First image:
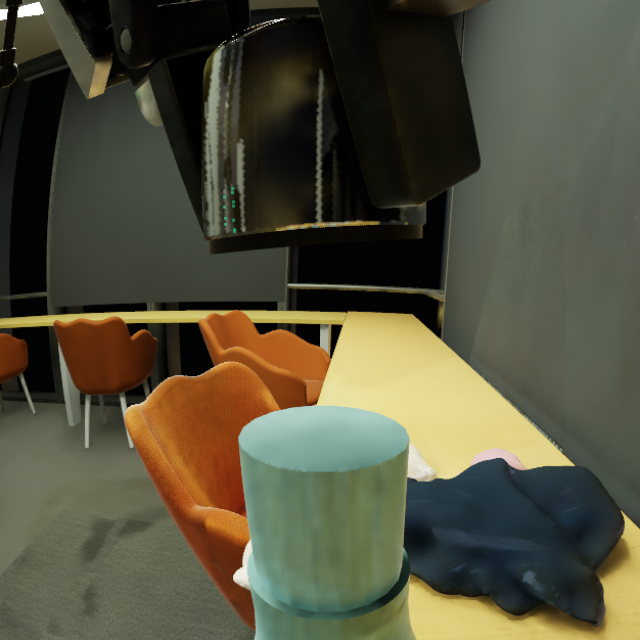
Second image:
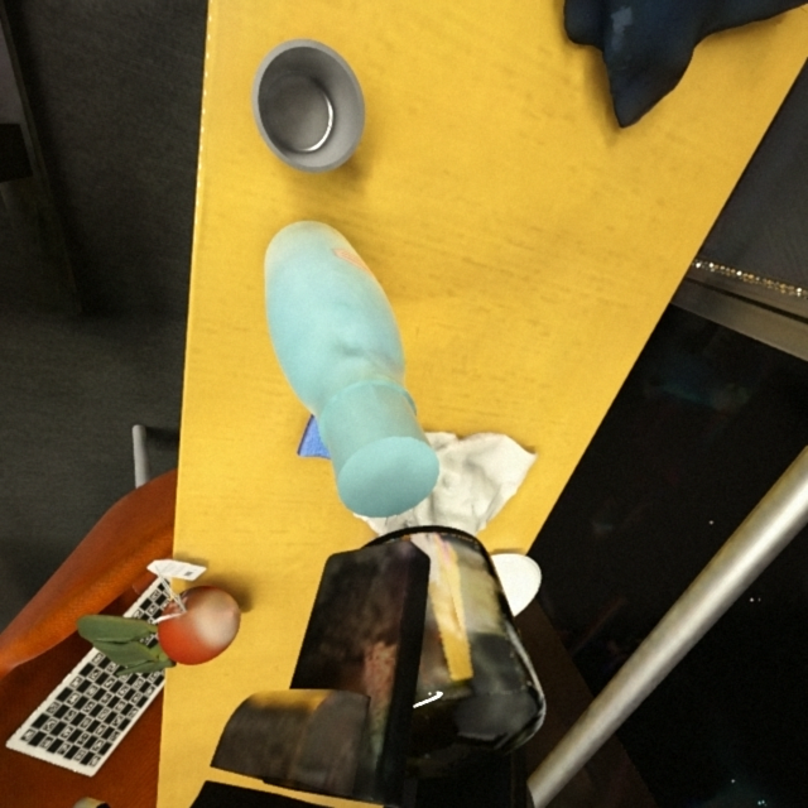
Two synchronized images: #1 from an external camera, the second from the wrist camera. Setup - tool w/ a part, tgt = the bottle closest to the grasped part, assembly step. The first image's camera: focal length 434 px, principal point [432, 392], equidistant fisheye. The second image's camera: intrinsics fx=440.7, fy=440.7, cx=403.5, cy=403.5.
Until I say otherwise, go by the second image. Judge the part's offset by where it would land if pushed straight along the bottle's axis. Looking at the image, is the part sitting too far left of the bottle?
Yes
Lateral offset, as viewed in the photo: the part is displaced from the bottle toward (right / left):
Left
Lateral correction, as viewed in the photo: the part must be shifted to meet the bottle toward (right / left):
Right
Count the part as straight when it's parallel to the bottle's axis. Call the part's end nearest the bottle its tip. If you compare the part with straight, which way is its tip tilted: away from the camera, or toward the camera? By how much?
Toward the camera, 2.1 degrees
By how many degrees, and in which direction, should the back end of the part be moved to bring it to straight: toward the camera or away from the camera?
2.1°, toward the camera
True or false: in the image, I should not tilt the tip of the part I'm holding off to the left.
False
